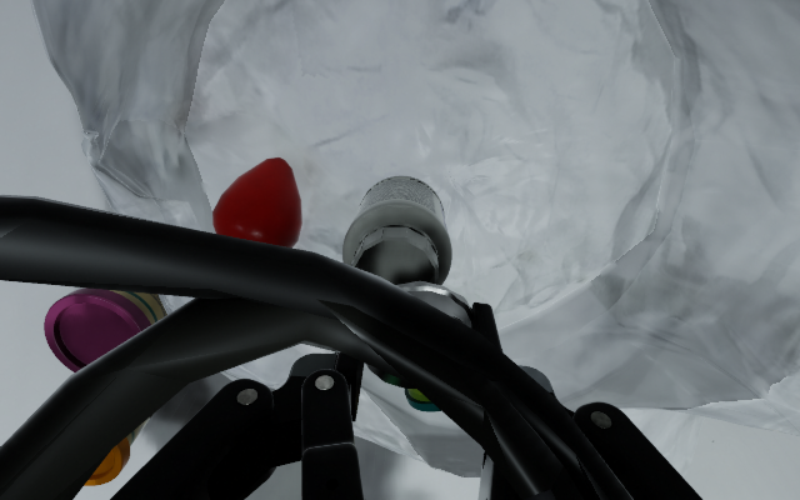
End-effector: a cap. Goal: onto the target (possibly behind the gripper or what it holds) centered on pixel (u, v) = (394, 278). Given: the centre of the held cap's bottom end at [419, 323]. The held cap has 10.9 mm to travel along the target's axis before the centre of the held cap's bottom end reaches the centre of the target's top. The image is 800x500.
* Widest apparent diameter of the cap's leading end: 110 px
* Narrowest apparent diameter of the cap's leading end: 77 px
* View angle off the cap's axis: 46.5°
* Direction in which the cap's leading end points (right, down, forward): [0.06, -0.60, 0.80]
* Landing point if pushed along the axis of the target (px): [419, 308]
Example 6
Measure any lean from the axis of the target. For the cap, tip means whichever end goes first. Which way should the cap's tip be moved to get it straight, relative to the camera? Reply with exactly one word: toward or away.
away
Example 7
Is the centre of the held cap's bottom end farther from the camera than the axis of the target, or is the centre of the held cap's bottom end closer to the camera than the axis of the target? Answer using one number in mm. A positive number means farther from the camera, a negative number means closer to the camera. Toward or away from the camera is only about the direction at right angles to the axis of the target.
12.2
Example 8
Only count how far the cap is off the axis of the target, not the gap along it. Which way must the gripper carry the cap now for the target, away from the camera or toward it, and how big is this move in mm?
Toward the camera, 12.2 mm.
